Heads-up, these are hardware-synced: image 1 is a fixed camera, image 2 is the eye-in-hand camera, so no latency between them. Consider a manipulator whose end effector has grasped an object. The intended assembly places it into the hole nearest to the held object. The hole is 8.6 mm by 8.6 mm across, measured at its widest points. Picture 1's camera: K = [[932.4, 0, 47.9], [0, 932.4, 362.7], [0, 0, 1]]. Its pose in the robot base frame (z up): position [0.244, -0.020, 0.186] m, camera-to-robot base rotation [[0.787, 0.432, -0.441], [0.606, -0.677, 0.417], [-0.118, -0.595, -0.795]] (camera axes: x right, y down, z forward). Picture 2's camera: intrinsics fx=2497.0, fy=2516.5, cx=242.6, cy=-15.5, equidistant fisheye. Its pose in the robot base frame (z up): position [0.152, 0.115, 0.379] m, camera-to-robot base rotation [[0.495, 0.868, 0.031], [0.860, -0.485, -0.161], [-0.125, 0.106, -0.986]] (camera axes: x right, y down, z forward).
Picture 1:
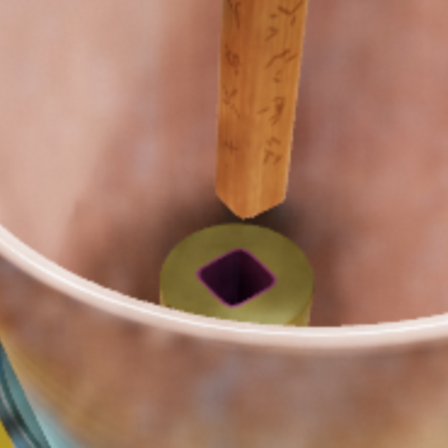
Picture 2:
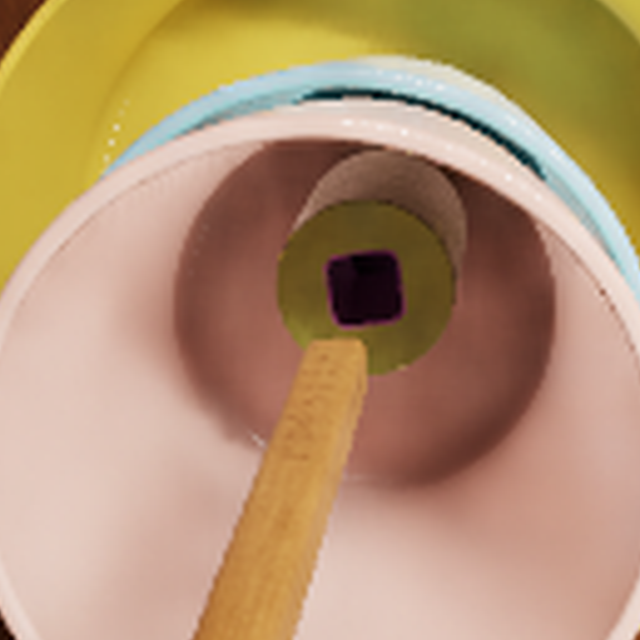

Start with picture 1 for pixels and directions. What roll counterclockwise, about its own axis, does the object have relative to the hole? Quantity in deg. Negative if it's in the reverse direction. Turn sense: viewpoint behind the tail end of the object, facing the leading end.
-5.1

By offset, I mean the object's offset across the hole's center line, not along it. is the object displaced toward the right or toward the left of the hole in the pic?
toward the right

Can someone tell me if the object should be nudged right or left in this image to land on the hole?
It should be nudged left.

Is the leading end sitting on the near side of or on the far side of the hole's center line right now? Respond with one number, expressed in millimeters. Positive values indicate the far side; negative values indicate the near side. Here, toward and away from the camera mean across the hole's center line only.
-4.7

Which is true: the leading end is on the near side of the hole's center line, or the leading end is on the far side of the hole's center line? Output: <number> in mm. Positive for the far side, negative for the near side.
-4.7
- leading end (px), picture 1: (249, 197)
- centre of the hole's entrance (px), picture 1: (236, 277)
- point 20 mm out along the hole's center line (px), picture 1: (242, 173)
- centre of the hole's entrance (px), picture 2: (364, 288)
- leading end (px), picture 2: (336, 367)
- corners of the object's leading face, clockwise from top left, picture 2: (304, 338), (365, 336), (368, 395), (308, 397)
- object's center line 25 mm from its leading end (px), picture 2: (315, 428)
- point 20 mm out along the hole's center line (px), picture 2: (351, 328)
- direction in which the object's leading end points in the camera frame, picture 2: [0.12, -0.11, 0.99]
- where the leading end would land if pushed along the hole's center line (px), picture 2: (351, 324)
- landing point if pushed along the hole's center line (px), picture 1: (241, 302)
